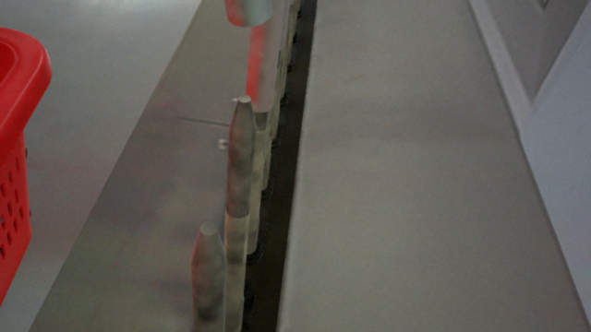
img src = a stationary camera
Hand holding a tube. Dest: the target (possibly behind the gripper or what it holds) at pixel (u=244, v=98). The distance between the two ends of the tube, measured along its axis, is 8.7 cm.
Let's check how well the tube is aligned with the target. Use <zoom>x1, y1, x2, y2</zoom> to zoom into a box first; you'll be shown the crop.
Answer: <zoom>170, 0, 330, 160</zoom>
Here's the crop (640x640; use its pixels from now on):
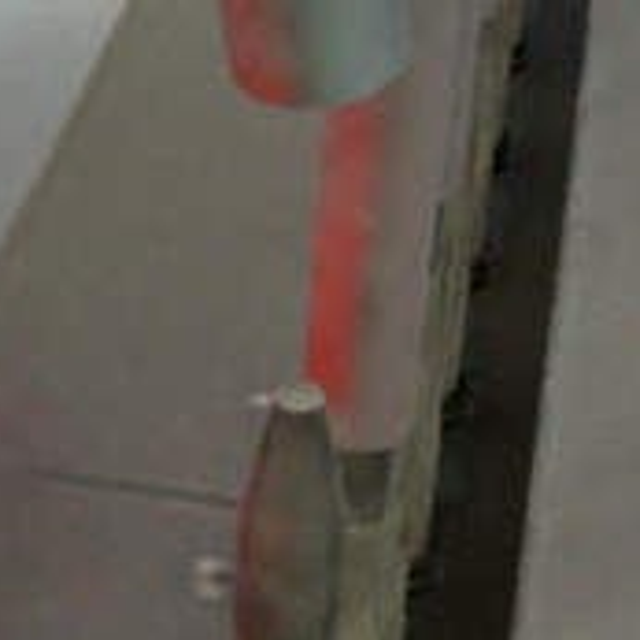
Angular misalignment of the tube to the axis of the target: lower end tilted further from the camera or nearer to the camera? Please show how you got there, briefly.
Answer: If it were straight, the tube would be seen about 63° from end-on
It's seen about 57° from end-on
Its tail end leans 63 - 57 = 6° nearer to the camera, so its lower end points further from the camera
Final answer: Further
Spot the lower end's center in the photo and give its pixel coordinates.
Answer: (319, 55)
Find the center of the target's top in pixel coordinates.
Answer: (299, 395)
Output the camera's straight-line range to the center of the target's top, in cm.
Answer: 15.2 cm
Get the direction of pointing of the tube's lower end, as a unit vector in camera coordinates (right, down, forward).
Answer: [0.07, 0.63, 0.77]
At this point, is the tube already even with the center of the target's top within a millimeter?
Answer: No
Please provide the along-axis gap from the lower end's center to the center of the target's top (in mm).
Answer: 28.0
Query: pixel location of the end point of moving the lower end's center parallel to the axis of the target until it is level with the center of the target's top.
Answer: (298, 395)
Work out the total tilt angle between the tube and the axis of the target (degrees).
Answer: 12
